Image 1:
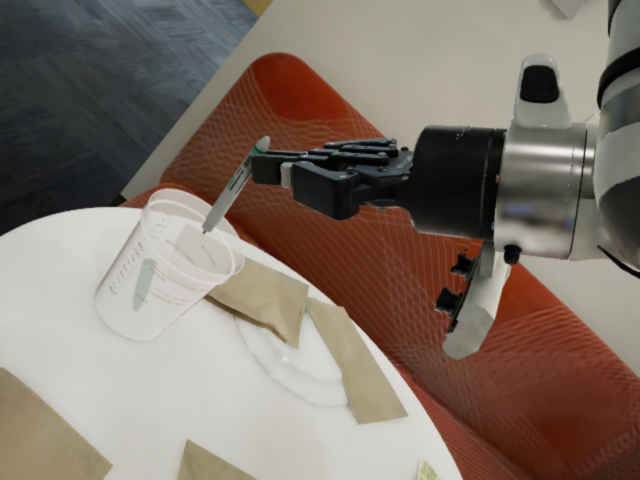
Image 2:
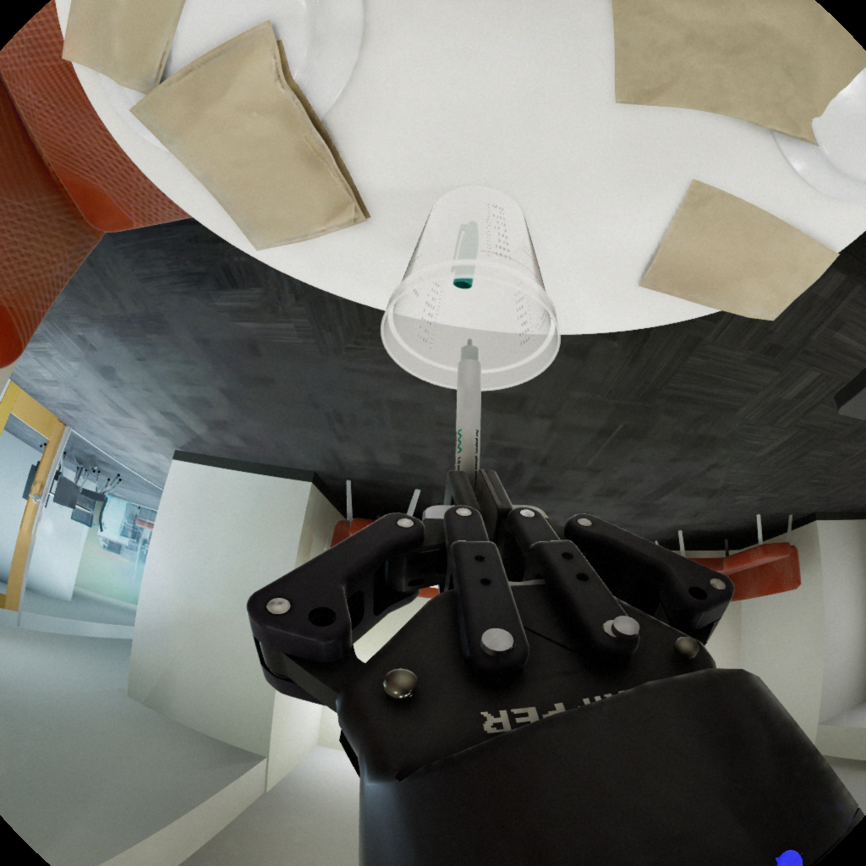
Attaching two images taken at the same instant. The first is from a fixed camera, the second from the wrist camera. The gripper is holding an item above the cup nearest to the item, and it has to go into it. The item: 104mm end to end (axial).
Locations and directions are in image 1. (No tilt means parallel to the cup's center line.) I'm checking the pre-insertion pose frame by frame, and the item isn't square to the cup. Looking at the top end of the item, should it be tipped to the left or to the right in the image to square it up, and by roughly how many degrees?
To the right, about 6°

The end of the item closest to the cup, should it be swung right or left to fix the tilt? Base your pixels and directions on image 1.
It should be swung left.

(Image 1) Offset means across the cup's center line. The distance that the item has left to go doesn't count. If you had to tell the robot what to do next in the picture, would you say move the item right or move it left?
I'd say move it left.

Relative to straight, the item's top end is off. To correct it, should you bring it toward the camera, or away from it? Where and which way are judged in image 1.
away

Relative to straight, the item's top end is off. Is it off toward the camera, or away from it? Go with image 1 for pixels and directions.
toward

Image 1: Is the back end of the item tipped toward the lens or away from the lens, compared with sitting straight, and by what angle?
Toward the lens, 3°
